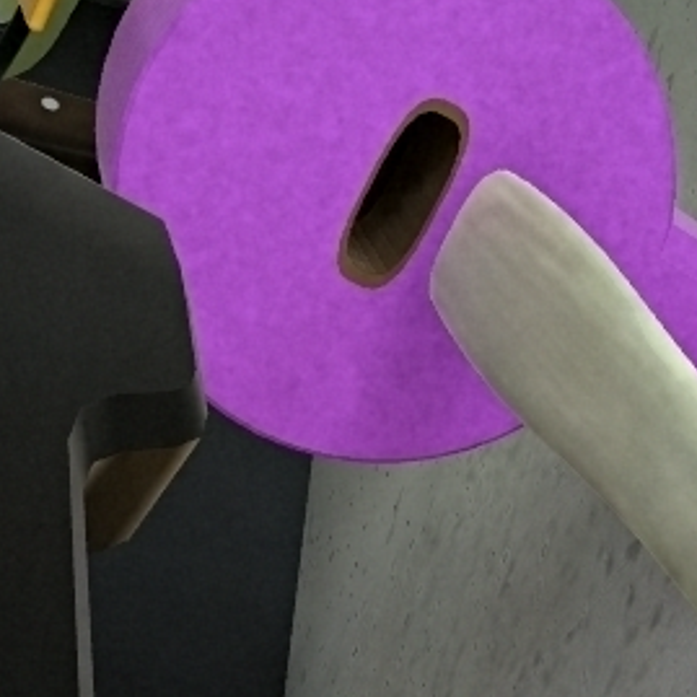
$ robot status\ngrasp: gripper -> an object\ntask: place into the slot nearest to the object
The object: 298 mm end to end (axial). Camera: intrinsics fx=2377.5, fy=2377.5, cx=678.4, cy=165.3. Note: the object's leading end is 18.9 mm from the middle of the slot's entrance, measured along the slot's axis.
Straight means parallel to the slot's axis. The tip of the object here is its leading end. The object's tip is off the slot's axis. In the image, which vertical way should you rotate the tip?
Down
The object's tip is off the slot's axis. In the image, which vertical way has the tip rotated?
Up
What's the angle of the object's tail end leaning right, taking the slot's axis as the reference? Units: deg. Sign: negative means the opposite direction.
3
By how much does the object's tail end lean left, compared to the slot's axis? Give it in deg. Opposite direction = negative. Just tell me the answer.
-3
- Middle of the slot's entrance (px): (403, 193)
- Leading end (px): (467, 228)
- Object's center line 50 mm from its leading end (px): (587, 370)
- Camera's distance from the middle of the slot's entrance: 30.6 cm
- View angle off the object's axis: 22 deg
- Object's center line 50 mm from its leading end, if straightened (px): (561, 347)
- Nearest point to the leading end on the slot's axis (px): (429, 229)
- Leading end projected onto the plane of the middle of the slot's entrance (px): (438, 193)
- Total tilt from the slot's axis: 4 deg
